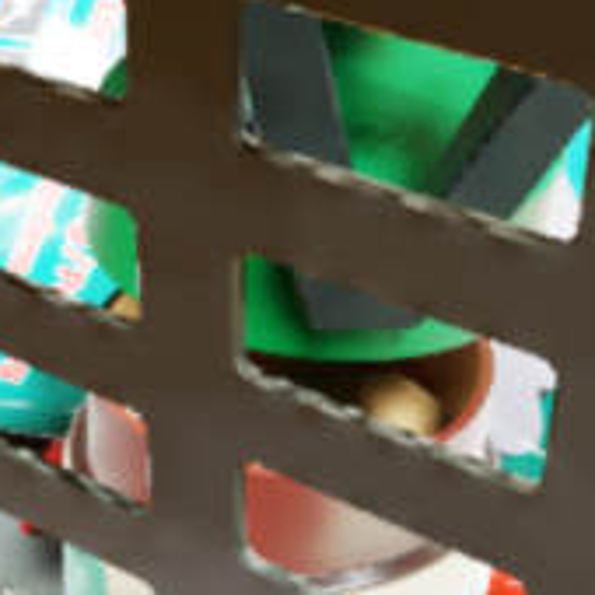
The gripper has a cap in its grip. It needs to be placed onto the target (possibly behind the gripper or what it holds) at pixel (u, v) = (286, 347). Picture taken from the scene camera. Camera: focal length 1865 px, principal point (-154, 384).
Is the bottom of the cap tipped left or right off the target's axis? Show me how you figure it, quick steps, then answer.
Bottom at (307, 232)
10 mm back along its center line: (316, 174)
If it were straight, that would be at (311, 175)
The difference has a component of 4.7 px right
At about 7.0 px/mm, that's 4.7 / 7.0 = 0.7 mm
Its top leans asin(0.7 / 10) = 4° that way, so its bottom points left
So: Left
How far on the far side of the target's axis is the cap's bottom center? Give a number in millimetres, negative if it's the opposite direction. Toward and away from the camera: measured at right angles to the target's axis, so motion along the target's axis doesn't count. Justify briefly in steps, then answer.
Bottom at (307, 232), target at (286, 347)
Gap along the axis ≈ 11.6 mm
Pushed straight on, it lands at (302, 295)
Its miss has a component of 53.4 px away from the camera
Scale that way ≈ 3.88 px/mm
Offset = 53.4 / 3.88 = 13.8 mm
So: 13.8
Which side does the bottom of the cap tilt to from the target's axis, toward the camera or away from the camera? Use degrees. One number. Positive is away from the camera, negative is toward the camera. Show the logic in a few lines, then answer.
Bottom at (307, 232)
10 mm back along its center line: (316, 174)
If it were straight, that would be at (311, 175)
The difference has a component of 1.6 px away from the camera
At about 3.59 px/mm, that's 1.6 / 3.59 = 0.4 mm
Its top leans asin(0.4 / 10) = 2° that way, so its bottom points toward the camera
So: -2
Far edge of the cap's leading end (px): (314, 127)
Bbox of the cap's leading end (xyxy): [83, 125, 541, 361]
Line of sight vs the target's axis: 53°
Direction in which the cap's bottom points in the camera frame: [0.01, 0.81, 0.59]
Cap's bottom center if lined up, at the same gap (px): (290, 283)
